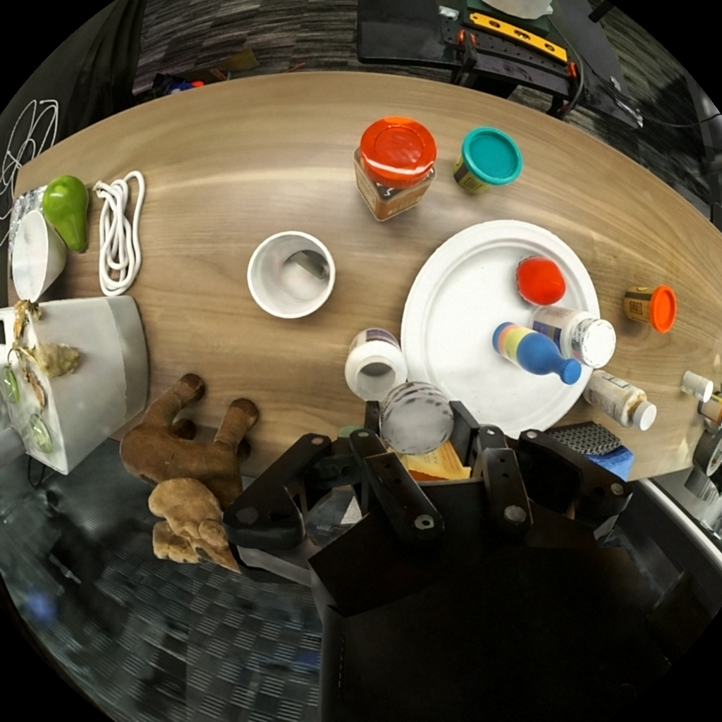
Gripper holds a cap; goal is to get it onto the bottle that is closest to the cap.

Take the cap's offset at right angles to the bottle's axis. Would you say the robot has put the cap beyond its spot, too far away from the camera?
Yes
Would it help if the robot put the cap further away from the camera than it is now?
No
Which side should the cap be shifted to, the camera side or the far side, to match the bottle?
The camera side, 8 mm.
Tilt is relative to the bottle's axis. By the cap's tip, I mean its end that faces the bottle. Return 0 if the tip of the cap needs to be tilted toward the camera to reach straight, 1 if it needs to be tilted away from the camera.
1
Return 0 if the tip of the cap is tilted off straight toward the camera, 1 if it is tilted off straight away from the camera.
0
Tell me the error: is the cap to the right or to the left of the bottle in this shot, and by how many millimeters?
To the right, 18 millimeters
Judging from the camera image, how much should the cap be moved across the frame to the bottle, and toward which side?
18 mm toward the left
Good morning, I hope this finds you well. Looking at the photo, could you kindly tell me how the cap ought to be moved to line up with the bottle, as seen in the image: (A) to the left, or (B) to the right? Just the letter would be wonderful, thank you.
A
